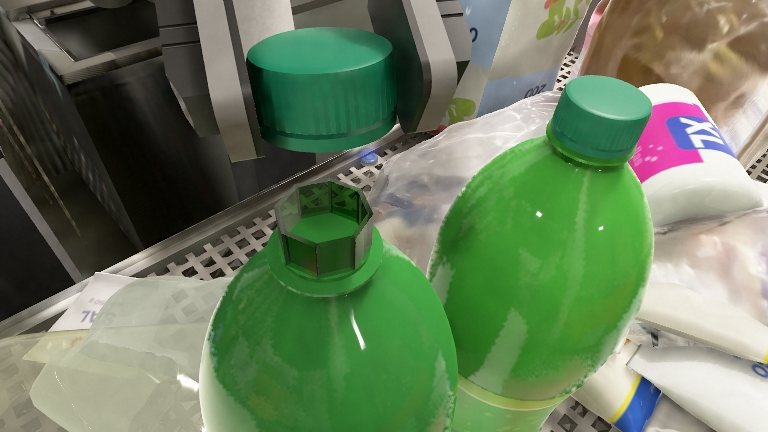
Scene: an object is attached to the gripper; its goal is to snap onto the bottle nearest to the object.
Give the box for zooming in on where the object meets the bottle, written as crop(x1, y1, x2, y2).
crop(190, 0, 530, 340)
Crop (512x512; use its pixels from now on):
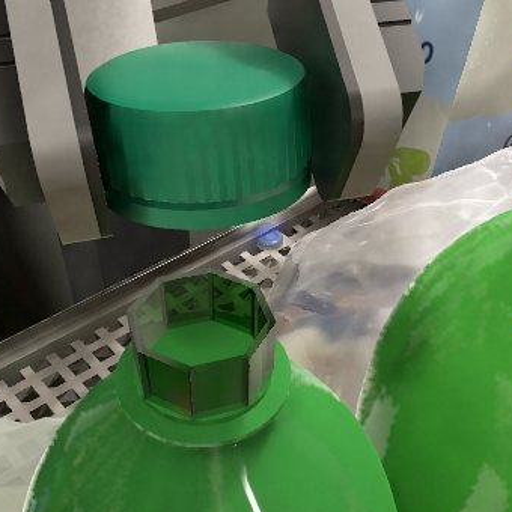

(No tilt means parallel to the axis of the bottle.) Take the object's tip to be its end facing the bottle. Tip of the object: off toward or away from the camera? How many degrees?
Toward, 9°

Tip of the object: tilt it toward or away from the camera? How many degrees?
Away, 9°

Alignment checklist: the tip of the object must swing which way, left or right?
left

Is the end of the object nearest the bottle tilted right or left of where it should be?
right

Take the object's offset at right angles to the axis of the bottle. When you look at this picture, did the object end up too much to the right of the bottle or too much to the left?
right

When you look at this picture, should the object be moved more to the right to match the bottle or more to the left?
left

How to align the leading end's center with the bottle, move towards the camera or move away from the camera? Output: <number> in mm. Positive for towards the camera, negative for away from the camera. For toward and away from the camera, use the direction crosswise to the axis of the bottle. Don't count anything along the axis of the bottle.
+2.4

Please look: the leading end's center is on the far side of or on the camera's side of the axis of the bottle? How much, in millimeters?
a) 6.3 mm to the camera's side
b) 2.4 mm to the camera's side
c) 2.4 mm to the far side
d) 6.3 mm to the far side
c
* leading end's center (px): (206, 179)
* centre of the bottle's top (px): (201, 316)
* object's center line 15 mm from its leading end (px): (197, 78)
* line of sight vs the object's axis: 65°
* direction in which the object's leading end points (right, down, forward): [0.02, 0.80, 0.60]
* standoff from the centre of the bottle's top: 26.6 mm
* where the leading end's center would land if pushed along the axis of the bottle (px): (211, 306)
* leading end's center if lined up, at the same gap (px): (194, 188)
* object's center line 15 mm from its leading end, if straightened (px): (203, 85)
